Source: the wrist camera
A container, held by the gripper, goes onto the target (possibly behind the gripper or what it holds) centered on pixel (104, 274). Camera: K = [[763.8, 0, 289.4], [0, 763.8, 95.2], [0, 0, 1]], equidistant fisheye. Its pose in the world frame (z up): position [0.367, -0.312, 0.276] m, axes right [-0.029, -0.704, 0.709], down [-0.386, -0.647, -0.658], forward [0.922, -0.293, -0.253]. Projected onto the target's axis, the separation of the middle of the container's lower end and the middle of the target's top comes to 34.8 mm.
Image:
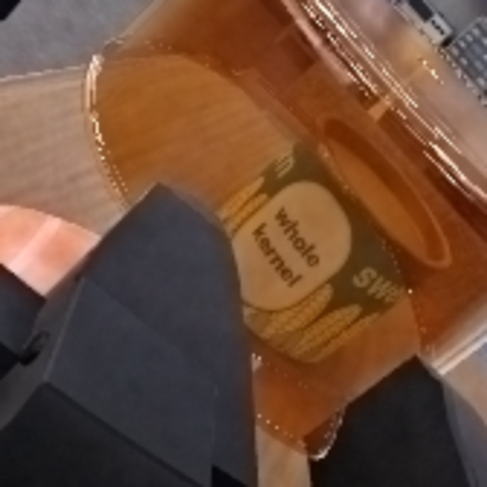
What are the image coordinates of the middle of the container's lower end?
(272, 211)
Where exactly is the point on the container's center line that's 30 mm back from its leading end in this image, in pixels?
(395, 102)
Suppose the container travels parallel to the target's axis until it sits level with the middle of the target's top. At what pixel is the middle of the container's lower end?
(149, 316)
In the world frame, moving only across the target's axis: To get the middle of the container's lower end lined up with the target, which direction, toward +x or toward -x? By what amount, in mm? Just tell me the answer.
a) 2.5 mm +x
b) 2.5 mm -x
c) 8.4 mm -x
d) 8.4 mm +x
a
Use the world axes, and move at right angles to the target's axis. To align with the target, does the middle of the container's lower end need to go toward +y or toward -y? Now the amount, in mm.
+y, 12.0 mm
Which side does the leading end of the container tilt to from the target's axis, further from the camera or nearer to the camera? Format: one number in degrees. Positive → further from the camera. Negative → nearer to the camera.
+1.6
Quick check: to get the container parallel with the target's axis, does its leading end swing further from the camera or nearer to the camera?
Nearer
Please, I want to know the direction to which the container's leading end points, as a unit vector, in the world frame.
[0.02, -0.02, -1.00]
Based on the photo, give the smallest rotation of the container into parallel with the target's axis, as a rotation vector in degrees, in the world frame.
[1, 1, 0]
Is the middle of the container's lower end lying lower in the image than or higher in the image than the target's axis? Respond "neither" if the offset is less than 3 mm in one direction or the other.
Lower
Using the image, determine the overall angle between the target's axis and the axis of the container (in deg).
1.7°
